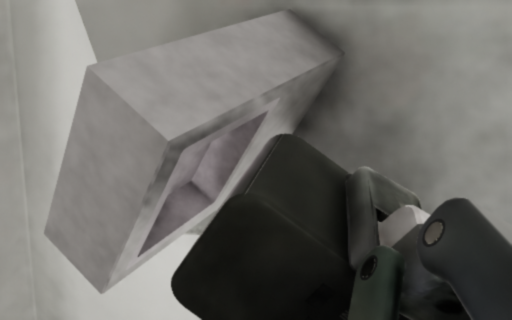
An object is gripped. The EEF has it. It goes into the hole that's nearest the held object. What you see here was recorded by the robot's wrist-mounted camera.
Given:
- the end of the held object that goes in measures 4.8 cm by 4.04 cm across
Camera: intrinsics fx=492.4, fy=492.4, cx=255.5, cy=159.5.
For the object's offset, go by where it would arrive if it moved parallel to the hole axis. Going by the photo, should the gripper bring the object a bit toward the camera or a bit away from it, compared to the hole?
A bit away from the camera, 9 mm.

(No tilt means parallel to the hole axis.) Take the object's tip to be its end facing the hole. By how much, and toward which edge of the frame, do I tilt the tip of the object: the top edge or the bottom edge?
7° toward the top edge

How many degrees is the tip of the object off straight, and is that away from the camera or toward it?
12°, toward the camera
